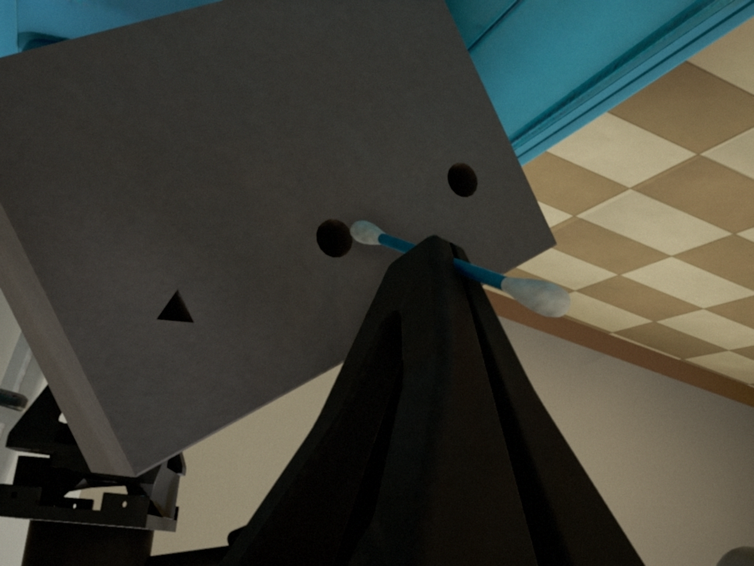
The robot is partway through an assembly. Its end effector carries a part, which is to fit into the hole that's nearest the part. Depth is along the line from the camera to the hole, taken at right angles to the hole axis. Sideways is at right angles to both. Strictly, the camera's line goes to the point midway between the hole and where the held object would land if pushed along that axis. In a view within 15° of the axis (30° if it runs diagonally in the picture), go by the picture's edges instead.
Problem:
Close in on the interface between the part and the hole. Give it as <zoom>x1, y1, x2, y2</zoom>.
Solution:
<zoom>300, 120, 460, 280</zoom>
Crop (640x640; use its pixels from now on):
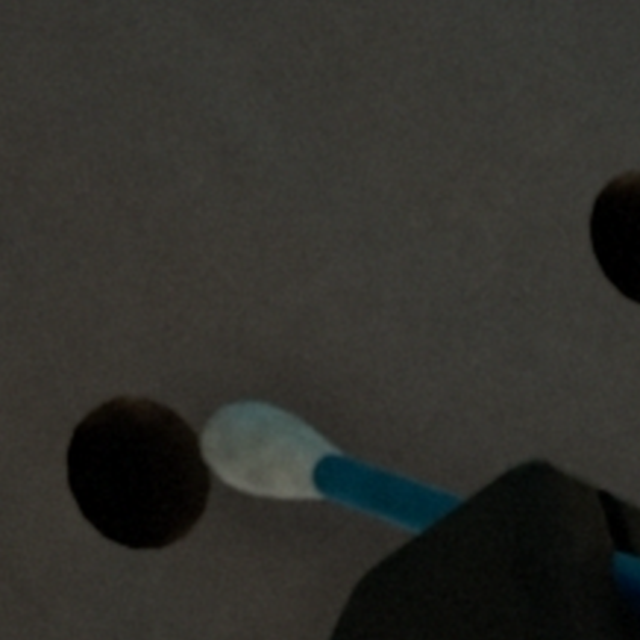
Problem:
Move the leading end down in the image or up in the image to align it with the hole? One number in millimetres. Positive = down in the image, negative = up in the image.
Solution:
-0.5
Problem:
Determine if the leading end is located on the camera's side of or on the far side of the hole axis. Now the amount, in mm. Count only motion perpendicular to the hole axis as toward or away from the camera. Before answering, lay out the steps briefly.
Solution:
Leading end at [225, 436], hole at [139, 472]
Gap along the axis ≈ 10.5 mm
Pushed straight in, it lands at [146, 479]
Its miss has a component of 2.7 px away from the camera
Scale that way ≈ 15.25 px/mm
Offset = 2.7 / 15.25 = 0.2 mm
=> Far side, 0.2 mm
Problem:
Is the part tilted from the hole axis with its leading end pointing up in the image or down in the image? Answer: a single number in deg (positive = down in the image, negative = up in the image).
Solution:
-17
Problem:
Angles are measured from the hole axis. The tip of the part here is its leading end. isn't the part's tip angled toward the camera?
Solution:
no
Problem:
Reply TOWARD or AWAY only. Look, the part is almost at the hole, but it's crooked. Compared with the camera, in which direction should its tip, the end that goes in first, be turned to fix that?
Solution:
TOWARD
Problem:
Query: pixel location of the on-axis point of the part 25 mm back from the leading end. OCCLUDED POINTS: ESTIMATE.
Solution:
[421, 508]
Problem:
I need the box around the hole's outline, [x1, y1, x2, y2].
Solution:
[65, 395, 211, 550]
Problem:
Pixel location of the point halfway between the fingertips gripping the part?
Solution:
[503, 533]
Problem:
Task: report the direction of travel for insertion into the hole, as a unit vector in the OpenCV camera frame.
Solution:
[-0.46, 0.18, 0.87]
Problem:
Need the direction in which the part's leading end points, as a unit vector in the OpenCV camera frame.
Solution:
[-0.40, -0.20, 0.90]
